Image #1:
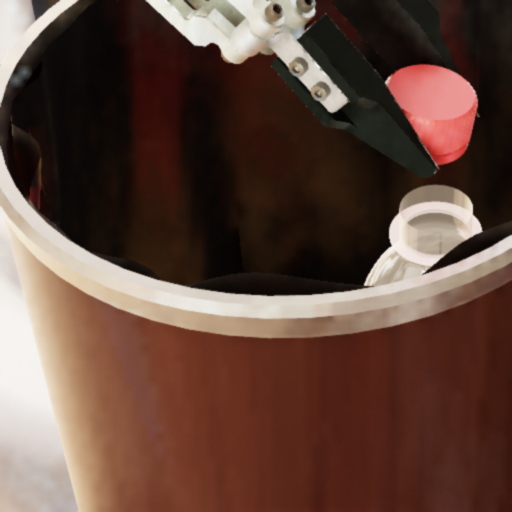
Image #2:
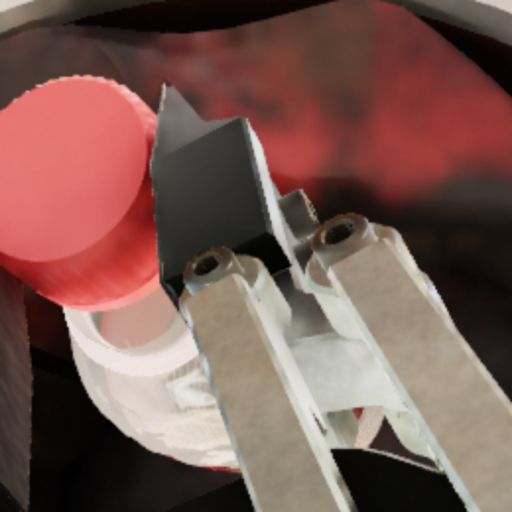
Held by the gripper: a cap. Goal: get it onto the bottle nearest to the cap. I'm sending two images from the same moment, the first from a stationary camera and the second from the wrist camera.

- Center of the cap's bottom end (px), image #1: (421, 133)
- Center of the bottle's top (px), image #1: (435, 231)
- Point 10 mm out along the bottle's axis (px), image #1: (436, 210)
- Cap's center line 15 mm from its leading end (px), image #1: (430, 97)
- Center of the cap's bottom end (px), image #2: (105, 213)
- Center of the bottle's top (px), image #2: (141, 290)
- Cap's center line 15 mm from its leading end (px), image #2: (62, 174)
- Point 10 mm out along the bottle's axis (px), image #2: (125, 280)
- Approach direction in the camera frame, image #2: [0.34, 0.27, 0.90]
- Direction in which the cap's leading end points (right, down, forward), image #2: [0.42, 0.39, 0.82]
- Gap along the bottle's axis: 49.6 mm
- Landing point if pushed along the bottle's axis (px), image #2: (188, 276)
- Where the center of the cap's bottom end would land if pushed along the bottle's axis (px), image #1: (420, 246)
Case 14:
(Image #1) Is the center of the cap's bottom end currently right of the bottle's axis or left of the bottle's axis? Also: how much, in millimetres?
Left, 5.3 mm
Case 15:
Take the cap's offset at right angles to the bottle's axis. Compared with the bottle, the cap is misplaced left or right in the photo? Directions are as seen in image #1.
Left
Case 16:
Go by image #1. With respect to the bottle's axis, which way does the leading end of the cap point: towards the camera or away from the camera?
Away
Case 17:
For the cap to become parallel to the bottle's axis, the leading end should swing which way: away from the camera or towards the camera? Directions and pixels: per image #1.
Towards
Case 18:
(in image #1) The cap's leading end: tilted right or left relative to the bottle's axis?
Left
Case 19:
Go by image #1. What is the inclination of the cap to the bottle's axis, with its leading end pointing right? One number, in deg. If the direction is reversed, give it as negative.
-9
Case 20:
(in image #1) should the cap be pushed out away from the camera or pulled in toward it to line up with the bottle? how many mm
pushed out away from the camera, 7.9 mm
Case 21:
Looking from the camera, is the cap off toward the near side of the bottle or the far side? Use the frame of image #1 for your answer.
Near side
